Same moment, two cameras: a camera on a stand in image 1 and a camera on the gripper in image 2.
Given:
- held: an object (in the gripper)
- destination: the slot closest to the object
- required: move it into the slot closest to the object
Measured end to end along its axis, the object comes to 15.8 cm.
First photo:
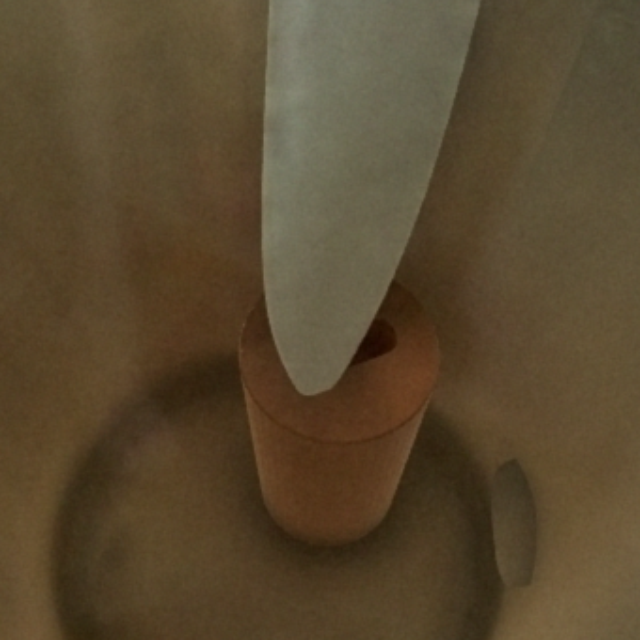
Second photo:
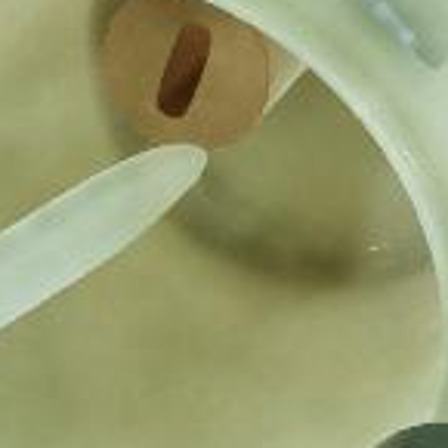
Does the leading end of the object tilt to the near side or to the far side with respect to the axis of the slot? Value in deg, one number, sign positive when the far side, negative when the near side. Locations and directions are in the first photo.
-7.6

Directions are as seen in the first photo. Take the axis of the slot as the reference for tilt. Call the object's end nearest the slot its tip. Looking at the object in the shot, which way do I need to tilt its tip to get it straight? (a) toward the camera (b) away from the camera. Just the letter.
b

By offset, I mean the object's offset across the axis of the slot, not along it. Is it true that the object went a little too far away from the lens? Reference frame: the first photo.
No

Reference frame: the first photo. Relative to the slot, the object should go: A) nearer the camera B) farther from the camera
B

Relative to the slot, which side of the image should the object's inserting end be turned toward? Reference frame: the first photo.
Right

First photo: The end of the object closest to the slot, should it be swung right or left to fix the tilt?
It should be swung right.

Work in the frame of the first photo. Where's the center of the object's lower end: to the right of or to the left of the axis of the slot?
Left

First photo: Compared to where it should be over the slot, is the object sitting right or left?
left
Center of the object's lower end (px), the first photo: [313, 390]
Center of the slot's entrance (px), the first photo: [339, 349]
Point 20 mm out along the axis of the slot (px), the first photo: [349, 239]
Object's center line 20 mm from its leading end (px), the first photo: [335, 245]
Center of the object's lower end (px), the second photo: [200, 159]
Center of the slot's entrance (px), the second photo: [183, 71]
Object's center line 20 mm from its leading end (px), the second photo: [135, 197]
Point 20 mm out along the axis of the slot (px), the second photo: [127, 122]
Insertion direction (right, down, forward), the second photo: [0.35, -0.39, 0.85]
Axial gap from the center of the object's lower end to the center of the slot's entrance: 8.7 mm
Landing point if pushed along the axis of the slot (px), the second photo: [221, 136]
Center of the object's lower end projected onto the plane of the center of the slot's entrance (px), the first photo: [312, 424]

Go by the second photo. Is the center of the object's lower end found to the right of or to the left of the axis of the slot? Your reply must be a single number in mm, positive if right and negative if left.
5.4

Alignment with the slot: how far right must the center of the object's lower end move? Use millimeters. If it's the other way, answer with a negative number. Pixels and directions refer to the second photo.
-5.4

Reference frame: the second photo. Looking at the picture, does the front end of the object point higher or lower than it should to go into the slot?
lower
